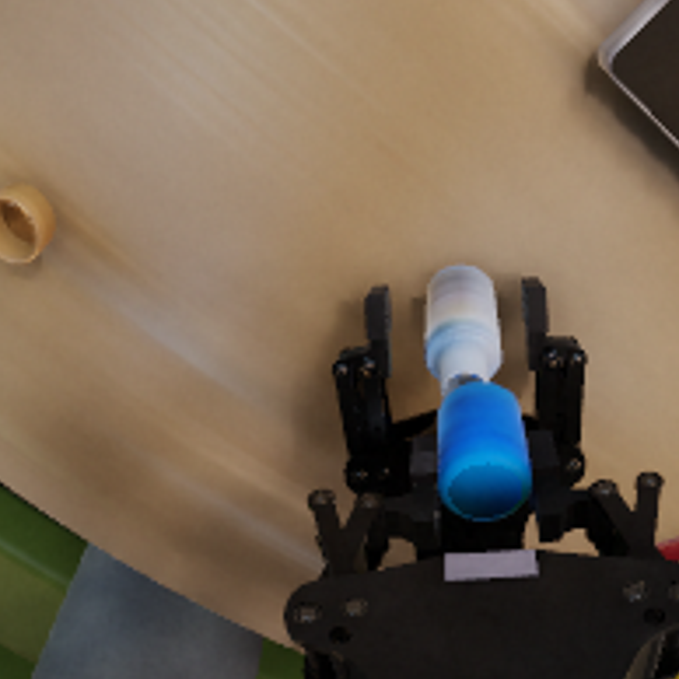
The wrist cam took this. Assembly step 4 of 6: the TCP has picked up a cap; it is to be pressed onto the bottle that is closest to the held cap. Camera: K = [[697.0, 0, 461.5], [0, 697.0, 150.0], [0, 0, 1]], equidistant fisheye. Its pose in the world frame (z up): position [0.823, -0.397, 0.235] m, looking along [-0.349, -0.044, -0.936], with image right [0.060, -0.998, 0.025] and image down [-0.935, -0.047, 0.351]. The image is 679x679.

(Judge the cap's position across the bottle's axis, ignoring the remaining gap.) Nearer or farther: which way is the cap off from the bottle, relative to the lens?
Farther

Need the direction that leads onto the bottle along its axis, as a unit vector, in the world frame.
[0.00, 0.00, -1.00]

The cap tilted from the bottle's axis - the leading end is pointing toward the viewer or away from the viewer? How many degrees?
away, 8°

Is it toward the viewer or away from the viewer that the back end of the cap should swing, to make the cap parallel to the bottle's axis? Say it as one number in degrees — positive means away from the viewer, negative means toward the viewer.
8

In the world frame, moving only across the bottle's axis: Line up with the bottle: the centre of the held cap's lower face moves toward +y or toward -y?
+y

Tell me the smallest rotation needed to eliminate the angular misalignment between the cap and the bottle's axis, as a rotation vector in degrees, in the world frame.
[1, -8, 0]

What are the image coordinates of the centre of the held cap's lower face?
[479, 416]

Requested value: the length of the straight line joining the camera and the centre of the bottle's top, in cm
22.8 cm

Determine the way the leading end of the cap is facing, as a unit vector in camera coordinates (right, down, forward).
[-0.02, -0.21, 0.98]

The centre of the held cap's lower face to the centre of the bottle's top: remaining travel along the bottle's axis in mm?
8.9 mm

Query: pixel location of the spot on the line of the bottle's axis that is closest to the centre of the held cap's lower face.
[465, 407]

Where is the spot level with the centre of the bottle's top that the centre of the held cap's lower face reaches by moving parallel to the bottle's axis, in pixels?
[478, 398]

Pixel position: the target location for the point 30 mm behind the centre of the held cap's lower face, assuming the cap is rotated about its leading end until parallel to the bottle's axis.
[484, 485]
